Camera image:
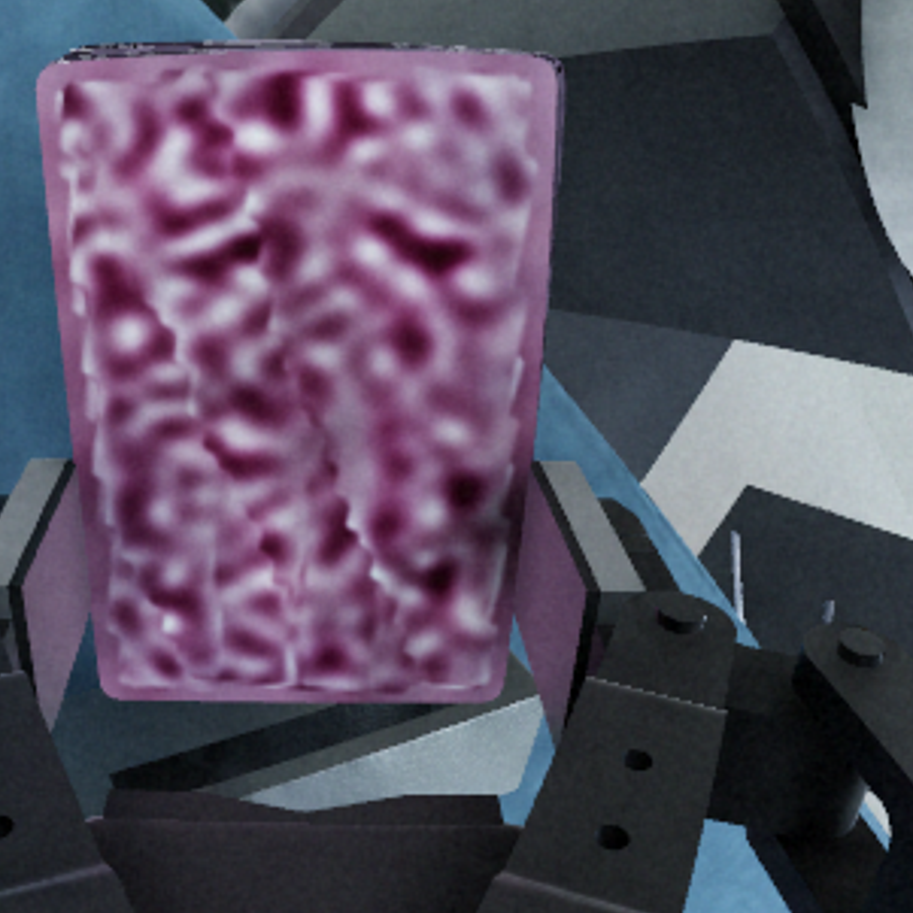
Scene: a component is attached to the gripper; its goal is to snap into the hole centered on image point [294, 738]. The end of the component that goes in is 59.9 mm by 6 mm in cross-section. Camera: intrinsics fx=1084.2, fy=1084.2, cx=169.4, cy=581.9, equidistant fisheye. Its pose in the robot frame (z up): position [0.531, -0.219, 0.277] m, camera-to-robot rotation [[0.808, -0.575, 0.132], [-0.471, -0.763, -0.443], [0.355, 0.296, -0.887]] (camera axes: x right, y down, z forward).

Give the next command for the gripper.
Swing the component's tail end 4° right and 6° closer to the camera, pivoting on its leading end. Roll it 28° counterclockwise, as seen from its tail end. Move the component 0.0055 m farther from the camera. Then slide it straight in.
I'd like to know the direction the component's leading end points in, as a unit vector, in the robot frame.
[-0.38, -0.90, -0.20]
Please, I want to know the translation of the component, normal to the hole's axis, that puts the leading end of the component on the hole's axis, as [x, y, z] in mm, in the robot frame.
[3.2, 0.4, -4.5]
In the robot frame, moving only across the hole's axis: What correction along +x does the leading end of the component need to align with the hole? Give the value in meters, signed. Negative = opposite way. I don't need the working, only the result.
0.0032
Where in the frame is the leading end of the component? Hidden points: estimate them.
(300, 691)
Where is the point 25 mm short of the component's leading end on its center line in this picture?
(304, 546)
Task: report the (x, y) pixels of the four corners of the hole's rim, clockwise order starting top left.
(105, 774), (439, 671), (464, 701), (123, 811)
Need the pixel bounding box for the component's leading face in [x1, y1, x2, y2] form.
[104, 676, 491, 706]
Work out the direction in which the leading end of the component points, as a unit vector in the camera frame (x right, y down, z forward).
[0.05, 0.85, 0.53]
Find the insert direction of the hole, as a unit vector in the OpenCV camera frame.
[0.00, 0.78, 0.63]
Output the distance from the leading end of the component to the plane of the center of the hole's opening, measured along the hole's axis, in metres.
0.0160
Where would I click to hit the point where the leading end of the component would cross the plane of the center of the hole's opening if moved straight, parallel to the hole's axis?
(292, 763)
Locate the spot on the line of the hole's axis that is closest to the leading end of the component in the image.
(302, 666)
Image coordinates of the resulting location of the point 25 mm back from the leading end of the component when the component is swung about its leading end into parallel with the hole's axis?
(315, 558)
